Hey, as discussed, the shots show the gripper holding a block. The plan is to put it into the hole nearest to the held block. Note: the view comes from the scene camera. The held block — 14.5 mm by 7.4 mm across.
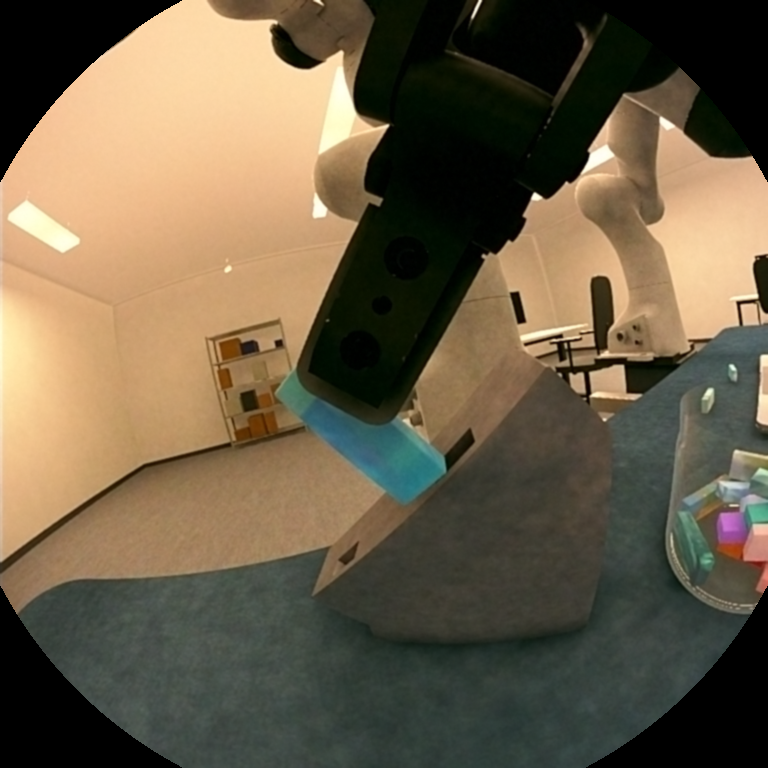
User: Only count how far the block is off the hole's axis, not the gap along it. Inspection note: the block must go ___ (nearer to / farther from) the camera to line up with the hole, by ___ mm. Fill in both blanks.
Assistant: Farther from, 5 mm
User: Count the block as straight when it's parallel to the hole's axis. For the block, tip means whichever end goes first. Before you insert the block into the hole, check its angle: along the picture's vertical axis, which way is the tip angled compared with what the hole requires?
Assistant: Down
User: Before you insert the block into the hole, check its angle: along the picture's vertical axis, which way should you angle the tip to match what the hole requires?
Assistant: Up
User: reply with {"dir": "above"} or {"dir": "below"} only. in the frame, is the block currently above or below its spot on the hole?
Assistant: {"dir": "below"}
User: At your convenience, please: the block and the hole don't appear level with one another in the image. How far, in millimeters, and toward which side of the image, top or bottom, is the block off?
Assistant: Toward the bottom, 10 mm
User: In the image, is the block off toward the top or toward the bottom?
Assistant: Bottom
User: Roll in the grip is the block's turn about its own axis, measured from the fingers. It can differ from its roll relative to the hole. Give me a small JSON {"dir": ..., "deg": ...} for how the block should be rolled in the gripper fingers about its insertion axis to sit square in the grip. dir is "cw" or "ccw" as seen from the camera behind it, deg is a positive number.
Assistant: {"dir": "cw", "deg": 4}
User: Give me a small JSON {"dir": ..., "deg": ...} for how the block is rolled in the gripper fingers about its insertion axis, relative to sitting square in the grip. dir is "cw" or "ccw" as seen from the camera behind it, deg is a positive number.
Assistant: {"dir": "ccw", "deg": 4}
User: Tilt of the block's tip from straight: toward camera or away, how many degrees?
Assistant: Away, 3°
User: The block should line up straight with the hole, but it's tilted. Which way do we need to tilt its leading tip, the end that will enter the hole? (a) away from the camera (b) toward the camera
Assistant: b
